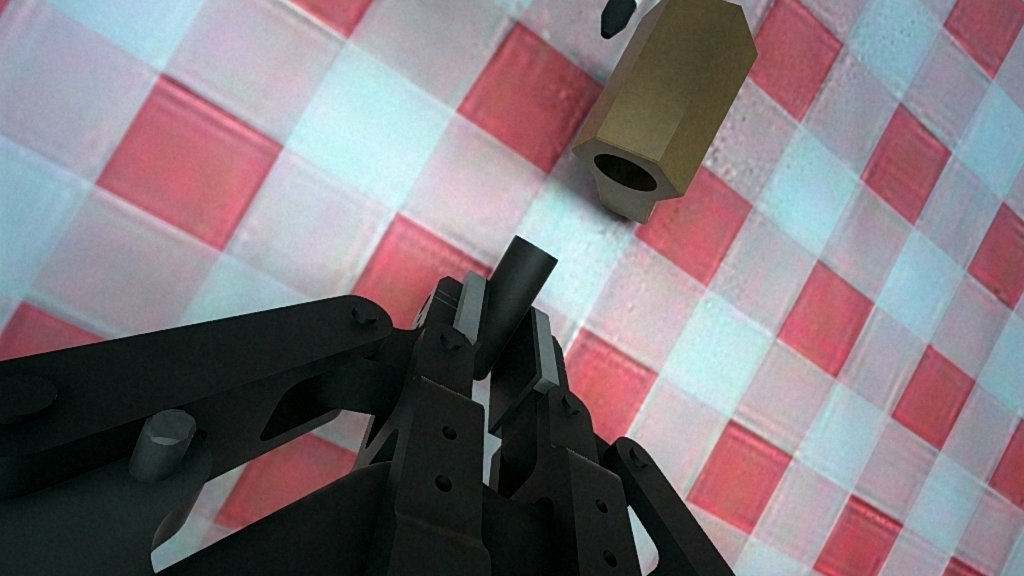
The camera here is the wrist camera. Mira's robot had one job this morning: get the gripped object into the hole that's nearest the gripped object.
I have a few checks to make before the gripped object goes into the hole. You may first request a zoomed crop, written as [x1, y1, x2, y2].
[310, 0, 700, 390]
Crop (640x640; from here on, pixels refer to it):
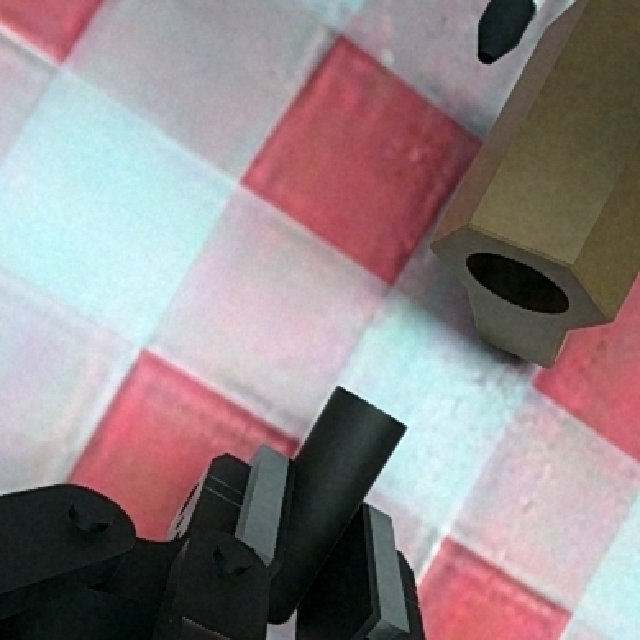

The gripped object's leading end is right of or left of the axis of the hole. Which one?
left

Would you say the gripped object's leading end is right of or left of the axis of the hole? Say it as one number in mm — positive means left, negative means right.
+12.6

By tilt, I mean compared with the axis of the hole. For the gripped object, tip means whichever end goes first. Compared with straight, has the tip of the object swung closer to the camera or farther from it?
closer

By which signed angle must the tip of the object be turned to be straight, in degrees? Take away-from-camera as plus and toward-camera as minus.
+6°

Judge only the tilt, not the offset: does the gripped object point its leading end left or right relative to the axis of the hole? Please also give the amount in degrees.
3° right

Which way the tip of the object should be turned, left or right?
It should be turned to the left.
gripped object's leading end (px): (372, 406)
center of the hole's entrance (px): (516, 284)
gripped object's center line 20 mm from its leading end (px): (316, 501)
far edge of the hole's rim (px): (505, 300)
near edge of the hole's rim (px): (529, 266)
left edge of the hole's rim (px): (466, 258)
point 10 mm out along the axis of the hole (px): (491, 332)
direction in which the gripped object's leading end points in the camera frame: [0.51, -0.86, -0.07]
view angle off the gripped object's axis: 88°
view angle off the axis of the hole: 70°

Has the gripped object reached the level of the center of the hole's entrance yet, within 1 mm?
no
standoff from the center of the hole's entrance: 32.0 mm
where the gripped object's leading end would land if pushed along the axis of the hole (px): (455, 251)
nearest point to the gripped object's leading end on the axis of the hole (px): (434, 439)
